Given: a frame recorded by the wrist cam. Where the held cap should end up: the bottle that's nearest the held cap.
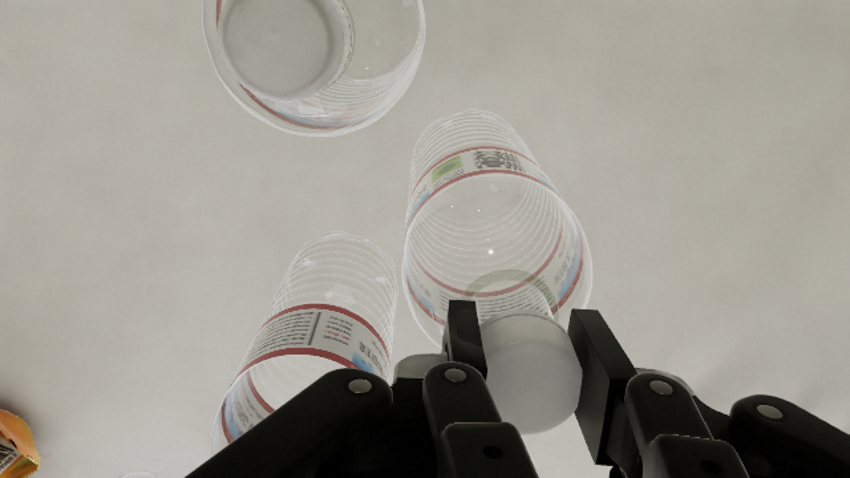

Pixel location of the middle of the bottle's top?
x=507, y=318
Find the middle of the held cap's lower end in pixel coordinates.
x=518, y=358
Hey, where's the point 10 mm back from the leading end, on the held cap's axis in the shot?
x=524, y=379
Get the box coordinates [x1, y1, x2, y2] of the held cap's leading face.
[464, 309, 573, 403]
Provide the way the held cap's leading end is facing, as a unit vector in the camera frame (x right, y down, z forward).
[-0.01, -0.34, 0.94]
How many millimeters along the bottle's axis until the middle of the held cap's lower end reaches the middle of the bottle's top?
18.7 mm
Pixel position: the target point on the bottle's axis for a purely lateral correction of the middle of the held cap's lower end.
x=516, y=352
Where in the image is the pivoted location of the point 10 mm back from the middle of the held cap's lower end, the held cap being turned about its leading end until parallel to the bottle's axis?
x=524, y=379
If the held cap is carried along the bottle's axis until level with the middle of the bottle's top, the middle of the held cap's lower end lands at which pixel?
x=509, y=323
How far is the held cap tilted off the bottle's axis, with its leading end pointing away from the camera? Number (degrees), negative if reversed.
1
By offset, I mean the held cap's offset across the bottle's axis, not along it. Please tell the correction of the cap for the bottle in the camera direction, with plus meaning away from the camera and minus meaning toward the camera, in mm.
-1.8 mm
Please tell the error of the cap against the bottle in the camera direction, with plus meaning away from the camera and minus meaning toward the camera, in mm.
+1.8 mm
